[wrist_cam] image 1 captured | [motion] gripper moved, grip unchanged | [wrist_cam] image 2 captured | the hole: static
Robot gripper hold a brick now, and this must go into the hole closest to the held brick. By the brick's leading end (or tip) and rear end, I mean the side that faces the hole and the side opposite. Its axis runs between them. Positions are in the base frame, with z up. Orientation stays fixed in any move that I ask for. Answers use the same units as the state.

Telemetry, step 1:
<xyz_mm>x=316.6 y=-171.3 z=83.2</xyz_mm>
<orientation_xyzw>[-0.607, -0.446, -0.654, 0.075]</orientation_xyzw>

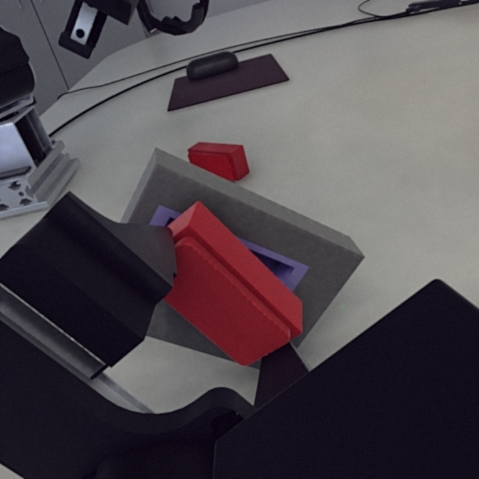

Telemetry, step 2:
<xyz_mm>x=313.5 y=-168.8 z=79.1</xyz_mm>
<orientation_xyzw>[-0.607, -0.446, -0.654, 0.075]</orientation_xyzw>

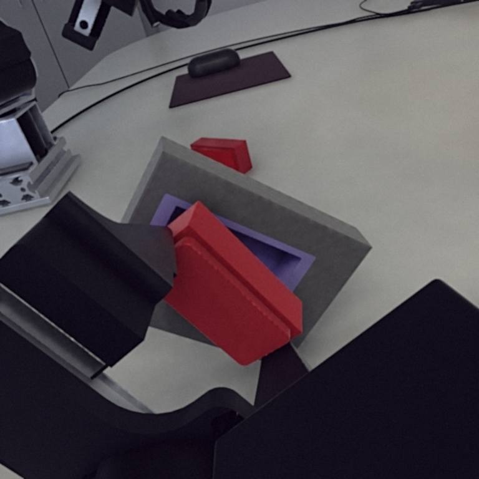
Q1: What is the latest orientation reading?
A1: [-0.607, -0.446, -0.654, 0.075]
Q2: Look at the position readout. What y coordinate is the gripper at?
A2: -168.8 mm
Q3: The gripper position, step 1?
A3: x=316.6 y=-171.3 z=83.2
